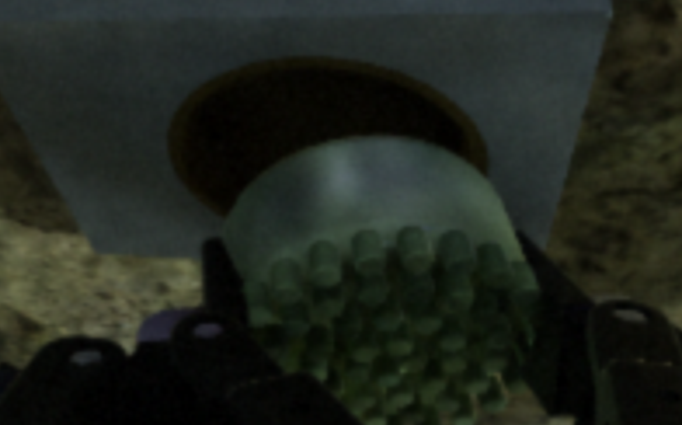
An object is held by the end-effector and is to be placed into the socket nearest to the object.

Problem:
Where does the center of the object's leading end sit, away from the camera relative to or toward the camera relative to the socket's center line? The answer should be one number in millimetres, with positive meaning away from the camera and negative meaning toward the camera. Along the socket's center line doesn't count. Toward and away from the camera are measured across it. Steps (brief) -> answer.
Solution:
Leading end at (355, 232), socket at (322, 167)
Gap along the axis ≈ 7.6 mm
Pushed straight in, it lands at (358, 203)
Its miss has a component of 32.4 px away from the camera
Scale that way ≈ 2.6 px/mm
Offset = 32.4 / 2.6 = 12.5 mm
Answer: 12.5
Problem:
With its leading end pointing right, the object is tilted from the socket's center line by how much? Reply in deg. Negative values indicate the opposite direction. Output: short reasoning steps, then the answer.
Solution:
Leading end at (355, 232)
30 mm back along its center line: (380, 346)
If it were straight, that would be at (345, 361)
The difference has a component of 32.8 px right
At about 5.22 px/mm, that's 32.8 / 5.22 = 6.3 mm
Its back end leans asin(6.3 / 30) = 12° that way, so its leading end points left
Answer: -12
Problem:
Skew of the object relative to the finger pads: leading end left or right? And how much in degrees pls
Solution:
0°
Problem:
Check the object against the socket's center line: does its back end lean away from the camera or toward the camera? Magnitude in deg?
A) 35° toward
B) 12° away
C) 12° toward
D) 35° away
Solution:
C
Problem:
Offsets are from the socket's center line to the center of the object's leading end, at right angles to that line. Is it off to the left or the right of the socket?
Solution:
right
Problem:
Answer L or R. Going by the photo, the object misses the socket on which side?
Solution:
R
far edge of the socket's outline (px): (317, 241)
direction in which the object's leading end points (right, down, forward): [-0.03, -0.67, 0.74]
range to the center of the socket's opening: 17.1 cm
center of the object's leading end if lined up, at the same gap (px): (318, 197)
